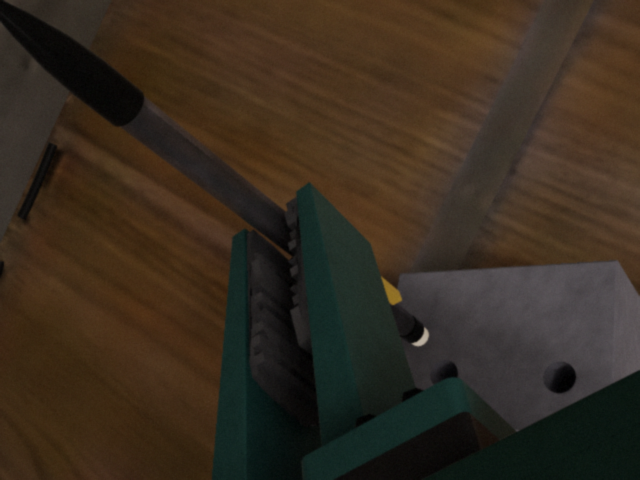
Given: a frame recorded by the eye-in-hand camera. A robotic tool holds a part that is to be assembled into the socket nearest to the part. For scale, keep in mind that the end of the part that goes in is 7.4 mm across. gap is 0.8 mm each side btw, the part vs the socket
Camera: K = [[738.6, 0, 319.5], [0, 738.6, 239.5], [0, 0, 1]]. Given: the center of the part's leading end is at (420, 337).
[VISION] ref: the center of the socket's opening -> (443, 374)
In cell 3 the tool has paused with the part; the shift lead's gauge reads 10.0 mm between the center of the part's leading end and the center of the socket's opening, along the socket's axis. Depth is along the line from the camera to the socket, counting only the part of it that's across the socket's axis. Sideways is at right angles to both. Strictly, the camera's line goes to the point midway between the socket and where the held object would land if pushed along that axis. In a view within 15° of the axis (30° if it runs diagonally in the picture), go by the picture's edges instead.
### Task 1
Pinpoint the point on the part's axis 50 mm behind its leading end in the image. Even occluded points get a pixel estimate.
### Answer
(332, 268)

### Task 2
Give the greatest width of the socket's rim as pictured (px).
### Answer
30 px

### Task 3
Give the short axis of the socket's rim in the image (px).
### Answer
26 px

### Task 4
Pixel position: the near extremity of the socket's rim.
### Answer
(454, 382)

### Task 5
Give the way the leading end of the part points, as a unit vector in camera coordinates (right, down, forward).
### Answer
[0.55, 0.45, 0.71]

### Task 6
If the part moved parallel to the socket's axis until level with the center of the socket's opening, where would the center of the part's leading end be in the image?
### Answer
(434, 348)

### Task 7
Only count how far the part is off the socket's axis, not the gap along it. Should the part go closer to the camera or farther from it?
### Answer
Closer

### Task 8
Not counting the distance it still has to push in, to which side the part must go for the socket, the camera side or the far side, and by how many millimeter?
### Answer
To the camera side, 8.0 mm.

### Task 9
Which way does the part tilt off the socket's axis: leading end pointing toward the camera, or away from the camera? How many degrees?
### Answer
toward, 1°

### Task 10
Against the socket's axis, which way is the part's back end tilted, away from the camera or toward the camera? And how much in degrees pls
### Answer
away, 1°

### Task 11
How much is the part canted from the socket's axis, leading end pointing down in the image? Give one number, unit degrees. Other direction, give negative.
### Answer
1
